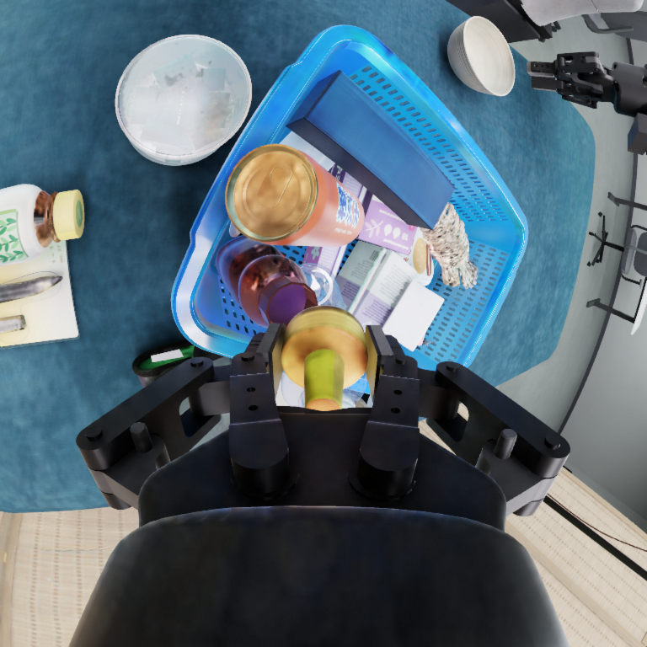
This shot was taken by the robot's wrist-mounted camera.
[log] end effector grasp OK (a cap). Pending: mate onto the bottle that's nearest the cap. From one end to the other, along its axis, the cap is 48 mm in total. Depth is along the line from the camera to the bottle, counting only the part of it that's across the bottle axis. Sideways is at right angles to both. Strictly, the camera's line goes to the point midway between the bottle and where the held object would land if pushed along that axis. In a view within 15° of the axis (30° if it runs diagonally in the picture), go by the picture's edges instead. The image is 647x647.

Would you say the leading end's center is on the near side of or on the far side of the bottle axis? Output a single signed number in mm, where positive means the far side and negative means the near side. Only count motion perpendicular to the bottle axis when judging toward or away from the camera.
0.3

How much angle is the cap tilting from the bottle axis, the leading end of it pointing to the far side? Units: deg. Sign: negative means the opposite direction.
12

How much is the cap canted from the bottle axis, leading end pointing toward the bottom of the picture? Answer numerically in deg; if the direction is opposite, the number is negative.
-27

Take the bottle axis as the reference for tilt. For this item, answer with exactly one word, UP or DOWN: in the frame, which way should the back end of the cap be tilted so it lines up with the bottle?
UP
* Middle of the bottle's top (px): (292, 309)
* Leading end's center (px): (324, 338)
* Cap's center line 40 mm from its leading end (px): (323, 396)
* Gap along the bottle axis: 43.4 mm
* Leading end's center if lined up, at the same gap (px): (324, 337)
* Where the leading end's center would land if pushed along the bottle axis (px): (292, 309)
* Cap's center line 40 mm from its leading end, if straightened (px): (369, 378)
